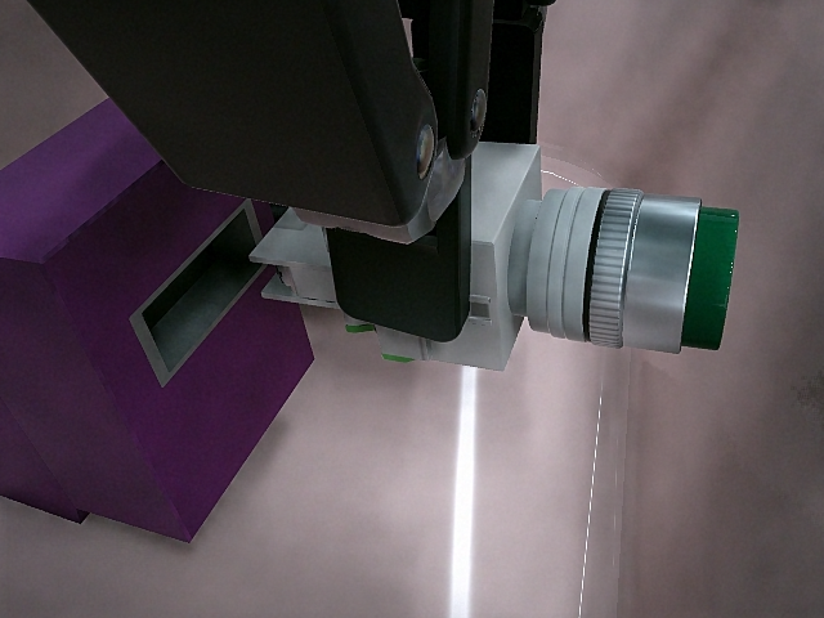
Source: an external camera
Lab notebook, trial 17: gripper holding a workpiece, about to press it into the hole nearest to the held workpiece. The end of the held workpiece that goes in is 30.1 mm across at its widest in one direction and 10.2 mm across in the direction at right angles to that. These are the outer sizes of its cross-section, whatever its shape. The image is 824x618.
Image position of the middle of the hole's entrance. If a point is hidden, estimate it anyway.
(208, 286)

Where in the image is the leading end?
(291, 232)

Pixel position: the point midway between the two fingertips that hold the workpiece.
(435, 251)

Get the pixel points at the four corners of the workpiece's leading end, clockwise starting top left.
(318, 171), (328, 212), (261, 298), (247, 255)

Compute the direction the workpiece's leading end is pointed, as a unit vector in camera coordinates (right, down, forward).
[-0.93, -0.13, 0.35]

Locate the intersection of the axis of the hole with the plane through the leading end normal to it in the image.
(257, 294)

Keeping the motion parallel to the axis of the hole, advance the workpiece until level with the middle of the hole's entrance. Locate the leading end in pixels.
(244, 226)

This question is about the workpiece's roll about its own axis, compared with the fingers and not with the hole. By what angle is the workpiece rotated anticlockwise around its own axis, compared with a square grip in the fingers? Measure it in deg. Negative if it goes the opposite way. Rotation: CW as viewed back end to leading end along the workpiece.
-3

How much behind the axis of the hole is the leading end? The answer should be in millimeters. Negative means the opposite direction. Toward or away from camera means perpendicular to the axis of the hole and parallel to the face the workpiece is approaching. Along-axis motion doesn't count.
9.4

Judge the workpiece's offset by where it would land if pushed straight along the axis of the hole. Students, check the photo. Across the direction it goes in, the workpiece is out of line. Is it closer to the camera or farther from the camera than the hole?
Farther

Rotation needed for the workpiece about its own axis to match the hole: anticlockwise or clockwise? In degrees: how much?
clockwise, 1°

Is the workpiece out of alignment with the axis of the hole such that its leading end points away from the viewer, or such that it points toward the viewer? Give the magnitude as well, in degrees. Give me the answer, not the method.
toward, 1°

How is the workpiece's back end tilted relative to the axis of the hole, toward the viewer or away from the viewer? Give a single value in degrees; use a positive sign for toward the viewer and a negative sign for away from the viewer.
-1
